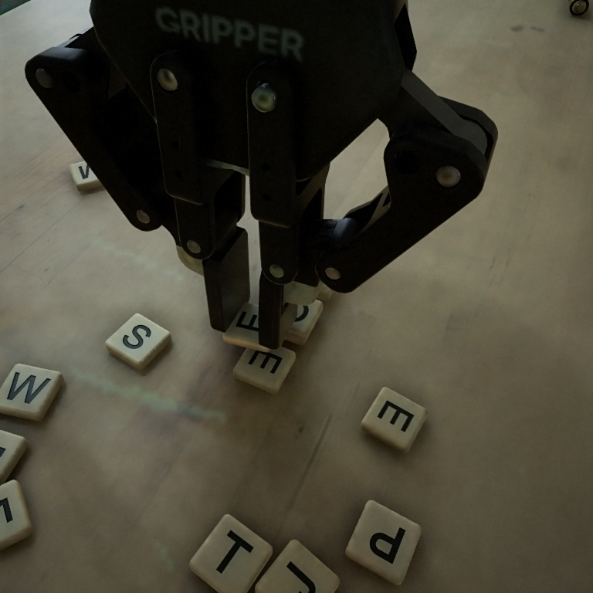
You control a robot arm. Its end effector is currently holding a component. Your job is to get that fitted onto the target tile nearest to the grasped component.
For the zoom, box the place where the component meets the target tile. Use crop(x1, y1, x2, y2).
crop(180, 270, 370, 460)
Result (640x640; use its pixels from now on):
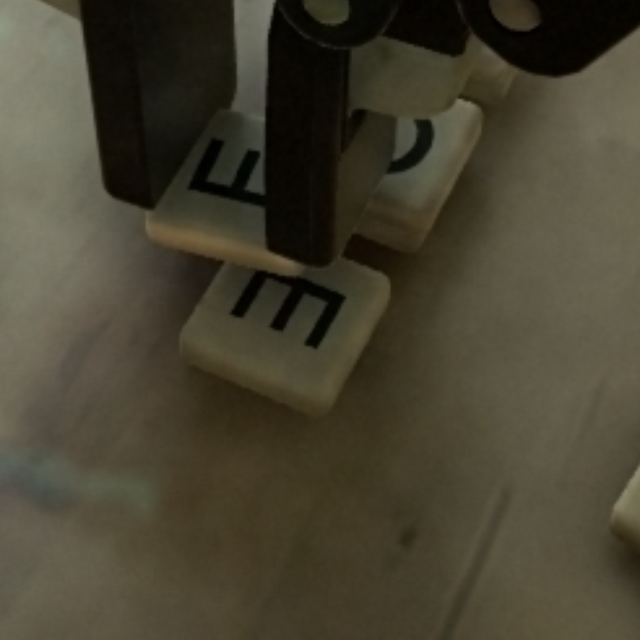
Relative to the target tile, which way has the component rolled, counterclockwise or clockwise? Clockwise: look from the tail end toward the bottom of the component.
Counterclockwise
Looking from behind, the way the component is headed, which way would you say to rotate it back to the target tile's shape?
Clockwise.
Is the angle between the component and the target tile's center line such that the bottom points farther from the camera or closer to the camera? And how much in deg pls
Closer, 3 degrees
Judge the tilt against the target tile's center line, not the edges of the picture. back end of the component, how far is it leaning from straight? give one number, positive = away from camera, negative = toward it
+3°
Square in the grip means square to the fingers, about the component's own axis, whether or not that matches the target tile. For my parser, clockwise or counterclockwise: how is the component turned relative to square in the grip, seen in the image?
counterclockwise
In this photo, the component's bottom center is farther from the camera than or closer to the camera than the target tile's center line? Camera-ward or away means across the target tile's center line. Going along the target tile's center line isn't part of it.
Farther
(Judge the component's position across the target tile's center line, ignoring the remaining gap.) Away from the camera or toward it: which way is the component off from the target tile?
away
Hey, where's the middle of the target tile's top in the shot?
(286, 306)
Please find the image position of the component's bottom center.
(249, 199)
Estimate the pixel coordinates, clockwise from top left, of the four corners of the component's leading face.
(200, 122), (350, 157), (300, 281), (143, 241)
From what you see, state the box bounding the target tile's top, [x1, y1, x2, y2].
[172, 215, 395, 403]
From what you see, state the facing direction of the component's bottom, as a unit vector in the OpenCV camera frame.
[-0.02, 0.67, 0.74]
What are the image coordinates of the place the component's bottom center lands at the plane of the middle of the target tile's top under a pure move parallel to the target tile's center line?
(249, 222)
